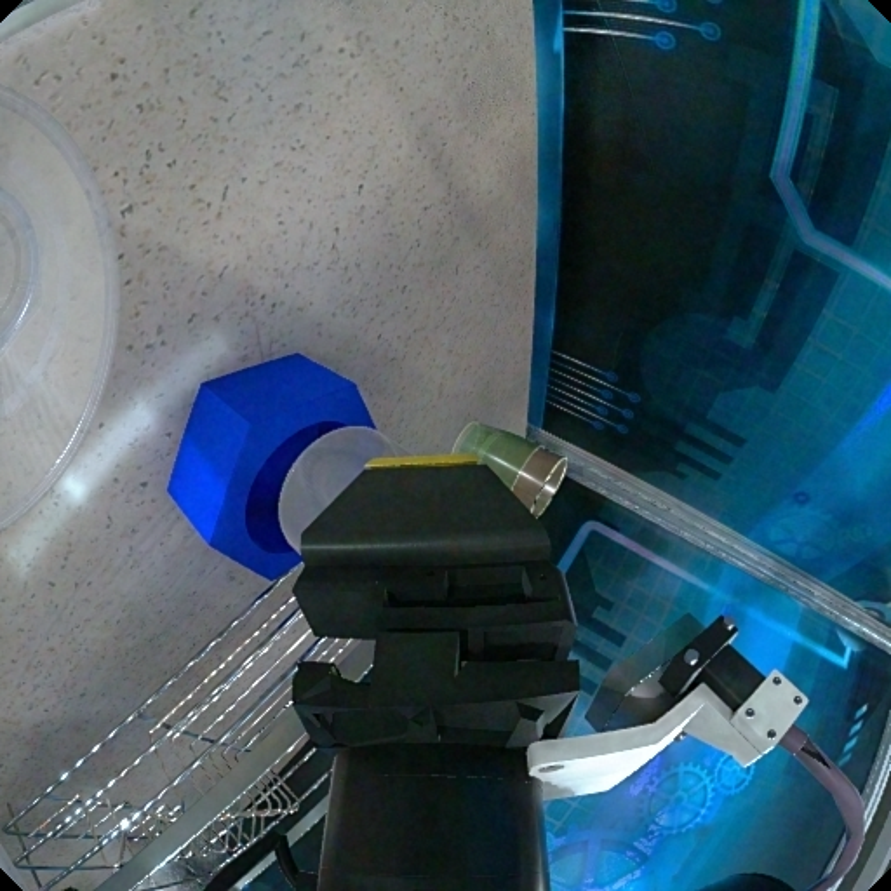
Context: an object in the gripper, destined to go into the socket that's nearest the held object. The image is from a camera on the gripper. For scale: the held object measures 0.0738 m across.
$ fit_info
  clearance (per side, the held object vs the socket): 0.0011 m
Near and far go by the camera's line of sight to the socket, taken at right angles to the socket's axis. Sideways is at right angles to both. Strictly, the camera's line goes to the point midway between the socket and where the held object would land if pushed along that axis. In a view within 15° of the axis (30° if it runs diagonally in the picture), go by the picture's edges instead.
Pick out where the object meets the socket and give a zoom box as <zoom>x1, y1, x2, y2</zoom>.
<zoom>200, 380, 440, 620</zoom>
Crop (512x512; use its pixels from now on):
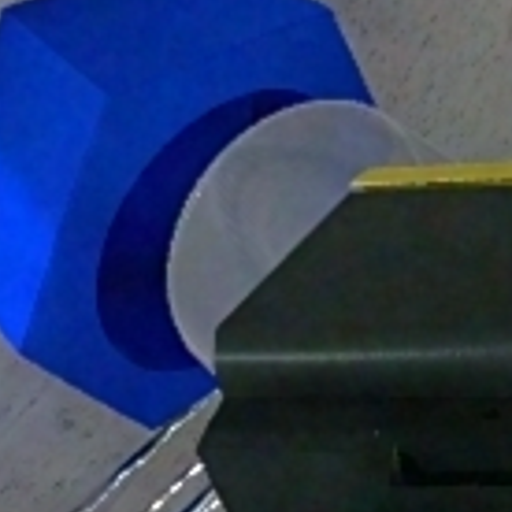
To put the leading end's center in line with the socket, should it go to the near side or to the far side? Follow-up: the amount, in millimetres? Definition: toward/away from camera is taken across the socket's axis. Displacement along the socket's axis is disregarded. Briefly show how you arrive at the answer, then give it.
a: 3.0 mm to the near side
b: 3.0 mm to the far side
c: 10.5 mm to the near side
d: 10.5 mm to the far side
Leading end at [307, 248], socket at [231, 238]
Gap along the axis ≈ 11.8 mm
Pushed straight in, it lands at [274, 223]
Its miss has a component of 25.6 px to the far side
Scale that way ≈ 2.44 px/mm
Offset = 25.6 / 2.44 = 10.5 mm
=> c
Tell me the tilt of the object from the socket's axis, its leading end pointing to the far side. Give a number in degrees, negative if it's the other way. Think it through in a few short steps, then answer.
Leading end at [307, 248]
10 mm back along its center line: [330, 266]
If it were straight, that would be at [336, 269]
The difference has a component of 5.6 px to the near side
At about 2.19 px/mm, that's 5.6 / 2.19 = 2.6 mm
Its rear end leans asin(2.6 / 10) = 15° that way, so its leading end points to the far side
=> 15
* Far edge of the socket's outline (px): [299, 287]
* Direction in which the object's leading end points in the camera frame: [-0.70, -0.33, 0.63]
